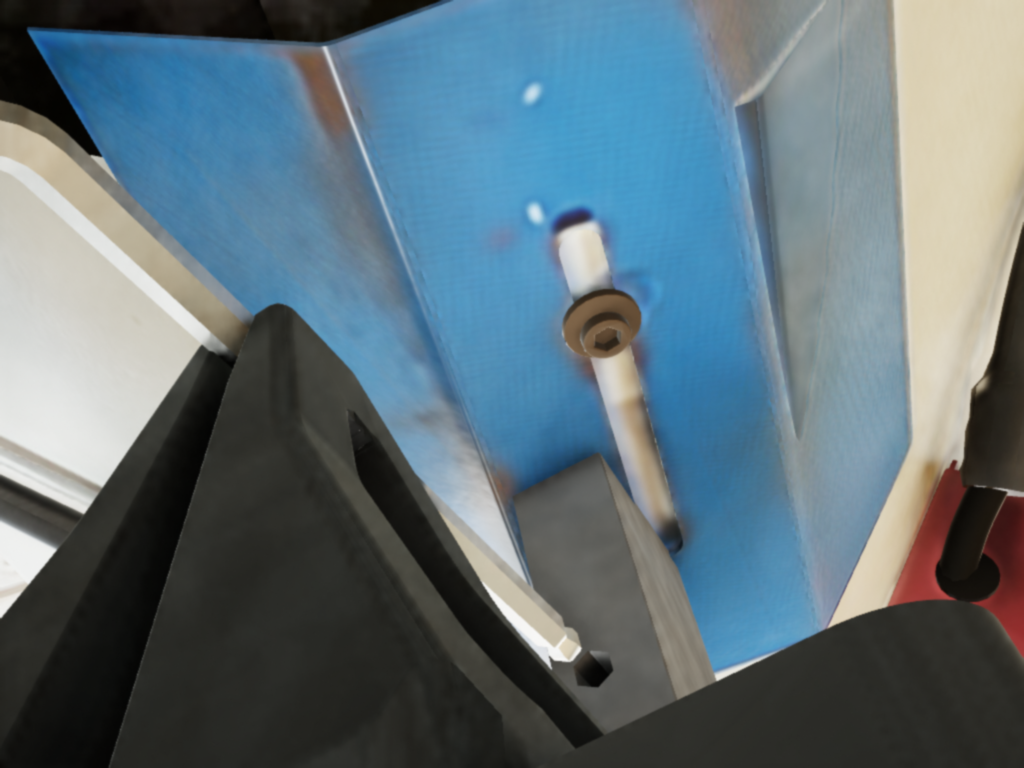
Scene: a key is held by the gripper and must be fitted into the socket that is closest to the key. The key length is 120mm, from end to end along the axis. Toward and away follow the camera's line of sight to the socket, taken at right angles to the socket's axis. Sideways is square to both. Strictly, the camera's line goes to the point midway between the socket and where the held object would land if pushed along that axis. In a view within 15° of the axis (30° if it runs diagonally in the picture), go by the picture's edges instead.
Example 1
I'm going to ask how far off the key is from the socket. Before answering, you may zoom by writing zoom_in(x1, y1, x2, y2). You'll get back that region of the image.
zoom_in(420, 468, 720, 768)
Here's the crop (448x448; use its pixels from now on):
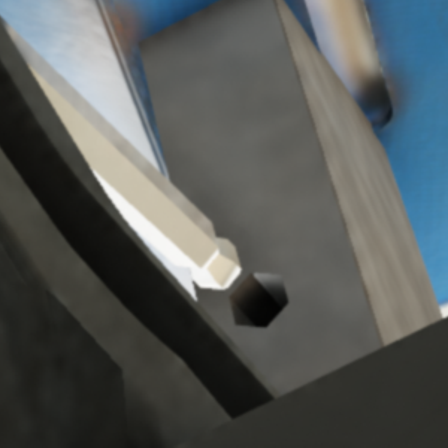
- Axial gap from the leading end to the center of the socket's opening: 14.4 mm
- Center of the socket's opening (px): [258, 299]
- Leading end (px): [223, 272]

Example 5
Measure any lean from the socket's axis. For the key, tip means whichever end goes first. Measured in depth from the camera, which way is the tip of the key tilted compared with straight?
Away from the camera

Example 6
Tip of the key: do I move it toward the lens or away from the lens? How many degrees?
Toward the lens, 4°

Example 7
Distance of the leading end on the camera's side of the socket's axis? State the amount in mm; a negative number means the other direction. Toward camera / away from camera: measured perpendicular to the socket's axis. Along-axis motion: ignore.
4.6

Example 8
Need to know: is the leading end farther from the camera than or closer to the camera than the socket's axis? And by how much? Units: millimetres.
4.6 mm closer
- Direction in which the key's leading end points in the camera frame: [0.44, 0.54, 0.72]
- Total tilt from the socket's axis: 5°
